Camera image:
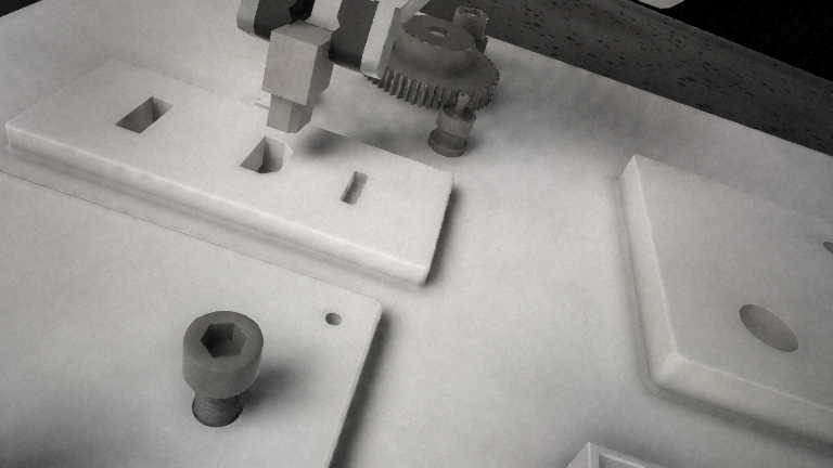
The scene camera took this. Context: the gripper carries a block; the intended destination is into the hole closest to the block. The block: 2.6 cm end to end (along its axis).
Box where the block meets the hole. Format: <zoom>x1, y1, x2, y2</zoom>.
<zoom>150, 0, 390, 240</zoom>
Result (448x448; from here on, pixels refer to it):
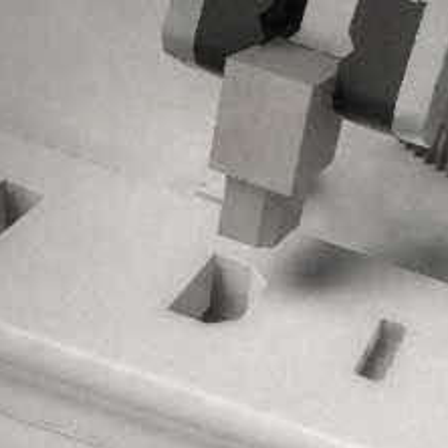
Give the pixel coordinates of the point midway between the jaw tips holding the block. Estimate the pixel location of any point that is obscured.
(299, 110)
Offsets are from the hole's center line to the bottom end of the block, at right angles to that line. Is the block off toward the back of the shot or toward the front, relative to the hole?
Toward the back
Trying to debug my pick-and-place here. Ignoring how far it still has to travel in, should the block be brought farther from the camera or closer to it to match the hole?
Closer
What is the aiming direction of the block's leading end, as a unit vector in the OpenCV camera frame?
[-0.28, 0.83, 0.48]
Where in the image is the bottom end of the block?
(261, 227)
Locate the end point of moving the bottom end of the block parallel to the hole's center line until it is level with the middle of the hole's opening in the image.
(252, 285)
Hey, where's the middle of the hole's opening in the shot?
(221, 290)
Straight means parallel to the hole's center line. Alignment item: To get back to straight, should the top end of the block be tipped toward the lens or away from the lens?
The top end should be tipped 9° toward the lens.
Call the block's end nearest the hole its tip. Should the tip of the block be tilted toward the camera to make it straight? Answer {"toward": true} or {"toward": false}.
{"toward": false}
